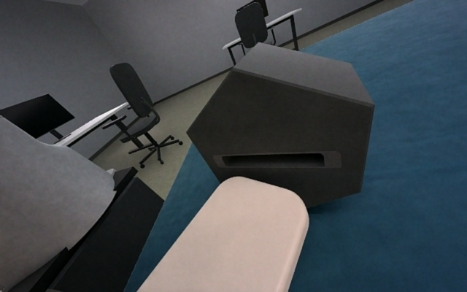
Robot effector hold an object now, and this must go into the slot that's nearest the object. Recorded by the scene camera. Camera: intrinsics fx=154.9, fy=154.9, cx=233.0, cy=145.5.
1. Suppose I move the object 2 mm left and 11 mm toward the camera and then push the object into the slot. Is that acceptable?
No. Tilt the object's rear end 15 degrees right and 5 degrees toward the camera, pivoting on its leading end. Twist it 2 degrees clockwise, as seen from its rear end. Then make that move, and push it straight in.

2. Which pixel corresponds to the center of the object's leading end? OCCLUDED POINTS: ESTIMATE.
[264, 184]

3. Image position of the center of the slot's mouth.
[265, 160]

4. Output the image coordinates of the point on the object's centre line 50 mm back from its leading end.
[203, 289]

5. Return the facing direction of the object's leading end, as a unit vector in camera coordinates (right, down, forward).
[0.55, -0.64, 0.53]

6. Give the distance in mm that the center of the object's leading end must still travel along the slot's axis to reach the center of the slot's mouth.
7 mm

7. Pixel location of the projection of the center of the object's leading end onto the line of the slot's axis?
[263, 171]

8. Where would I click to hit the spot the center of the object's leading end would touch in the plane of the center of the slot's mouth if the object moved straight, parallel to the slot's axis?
[266, 174]
